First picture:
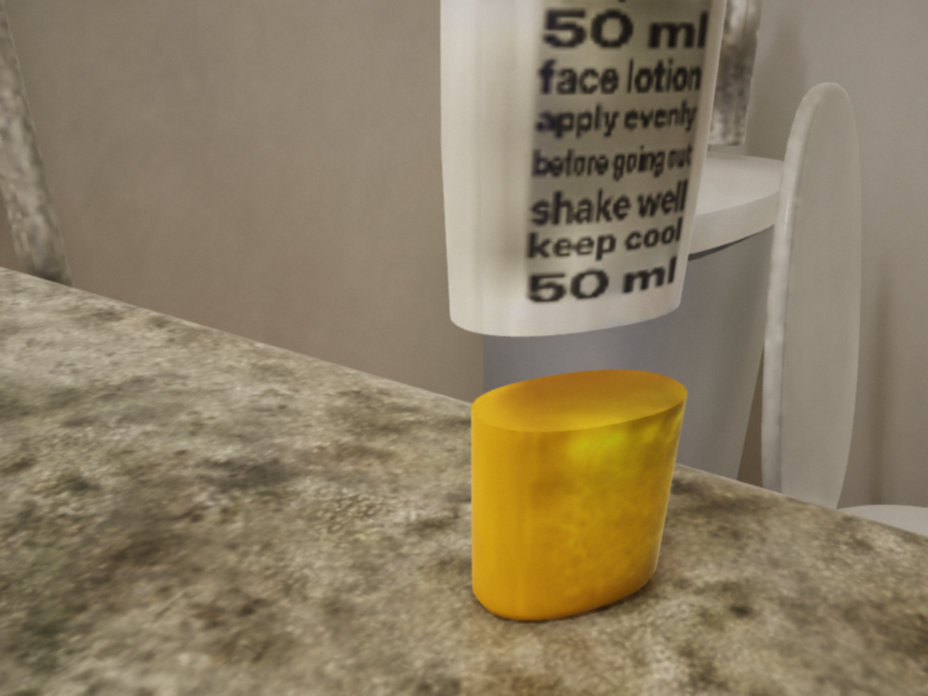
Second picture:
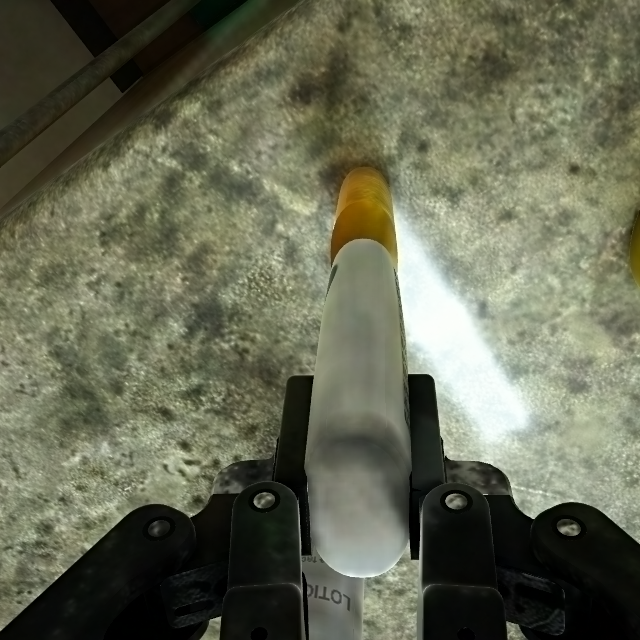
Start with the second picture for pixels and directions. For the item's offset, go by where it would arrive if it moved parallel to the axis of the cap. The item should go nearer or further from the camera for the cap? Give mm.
Nearer, 4.2 mm.
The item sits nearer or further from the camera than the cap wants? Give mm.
Further, 4.2 mm.
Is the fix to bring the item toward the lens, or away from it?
Toward the lens, 4.2 mm.
